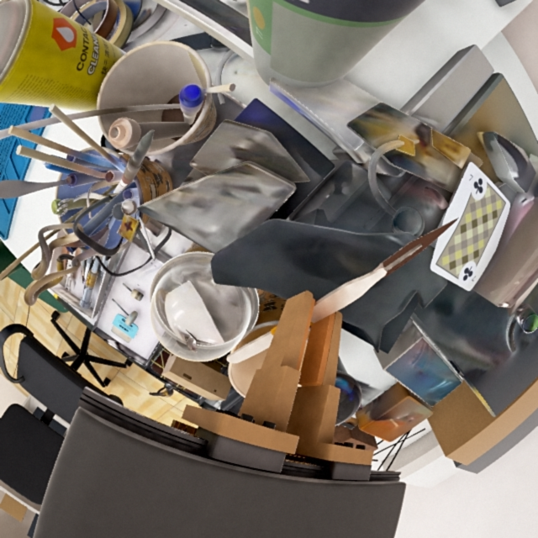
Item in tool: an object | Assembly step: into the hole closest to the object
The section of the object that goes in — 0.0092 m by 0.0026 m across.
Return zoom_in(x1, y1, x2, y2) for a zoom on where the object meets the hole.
zoom_in(170, 310, 280, 420)
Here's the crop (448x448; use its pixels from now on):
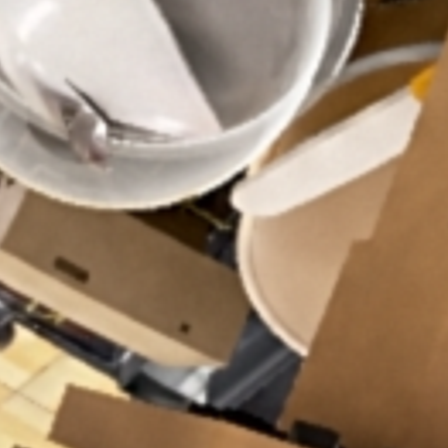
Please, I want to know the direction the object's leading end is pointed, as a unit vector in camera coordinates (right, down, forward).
[-0.59, 0.51, 0.62]
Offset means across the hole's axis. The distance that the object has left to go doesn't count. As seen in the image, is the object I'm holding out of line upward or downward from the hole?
upward
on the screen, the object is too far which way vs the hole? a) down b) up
b
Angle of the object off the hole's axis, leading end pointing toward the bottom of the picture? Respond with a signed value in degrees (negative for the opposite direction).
+8.2
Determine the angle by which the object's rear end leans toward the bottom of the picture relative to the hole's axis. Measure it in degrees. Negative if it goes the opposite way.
-8.2
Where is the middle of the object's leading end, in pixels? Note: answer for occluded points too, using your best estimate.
(243, 206)
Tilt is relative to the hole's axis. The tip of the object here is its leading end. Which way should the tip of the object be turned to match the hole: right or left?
Right
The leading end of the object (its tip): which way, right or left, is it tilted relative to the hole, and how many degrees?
Left, 5.9°
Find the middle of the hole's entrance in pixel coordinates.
(71, 269)
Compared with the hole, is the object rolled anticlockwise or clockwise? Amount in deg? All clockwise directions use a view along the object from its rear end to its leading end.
Anticlockwise, 2.9°
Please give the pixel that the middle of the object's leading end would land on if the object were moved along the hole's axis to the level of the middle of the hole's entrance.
(66, 263)
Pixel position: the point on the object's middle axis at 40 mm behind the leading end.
(385, 127)
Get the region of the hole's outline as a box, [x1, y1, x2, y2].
[53, 256, 89, 283]
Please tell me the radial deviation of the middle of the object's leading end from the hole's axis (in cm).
0.21 cm
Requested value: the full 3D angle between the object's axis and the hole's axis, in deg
10.2°
